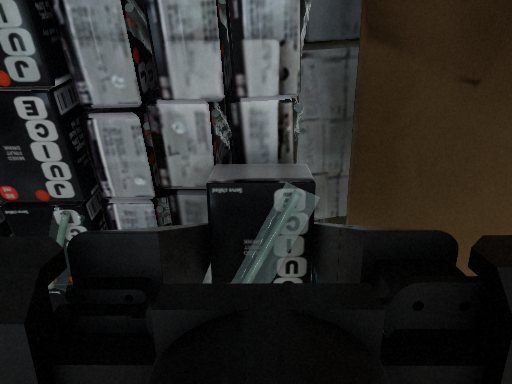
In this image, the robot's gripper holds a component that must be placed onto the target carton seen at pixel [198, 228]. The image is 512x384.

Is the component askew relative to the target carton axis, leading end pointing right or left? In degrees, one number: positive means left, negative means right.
-2
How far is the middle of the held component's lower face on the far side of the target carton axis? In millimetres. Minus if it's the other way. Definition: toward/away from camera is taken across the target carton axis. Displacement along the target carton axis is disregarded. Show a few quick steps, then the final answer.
Leading end at (261, 217), target carton at (198, 228)
Gap along the axis ≈ 9.6 mm
Pushed straight on, it lands at (261, 207)
Its miss has a component of 29.6 px closer to the camera
Scale that way ≈ 1.4 px/mm
Offset = 29.6 / 1.4 = 21.1 mm
Answer: -21.1
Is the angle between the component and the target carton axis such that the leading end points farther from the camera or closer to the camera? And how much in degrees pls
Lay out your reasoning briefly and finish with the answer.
If it were straight, the component would be seen about 36° from end-on
It's seen about 23° from end-on
Its back end leans 36 - 23 = 13° closer to the camera, so its leading end points farther from the camera
Answer: 13° farther
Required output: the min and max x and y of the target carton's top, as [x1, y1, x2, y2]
[165, 192, 227, 260]
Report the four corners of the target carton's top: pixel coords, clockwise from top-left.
(165, 192), (222, 192), (227, 260), (177, 260)
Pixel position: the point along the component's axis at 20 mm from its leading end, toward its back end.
(261, 233)
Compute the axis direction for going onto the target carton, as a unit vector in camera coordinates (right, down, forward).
[0.02, -0.52, 0.85]
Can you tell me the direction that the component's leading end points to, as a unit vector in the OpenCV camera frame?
[0.02, -0.33, 0.94]
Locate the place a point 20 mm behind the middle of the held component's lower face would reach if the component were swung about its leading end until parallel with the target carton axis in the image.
(261, 241)
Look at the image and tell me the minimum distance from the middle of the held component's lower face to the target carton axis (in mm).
40.3
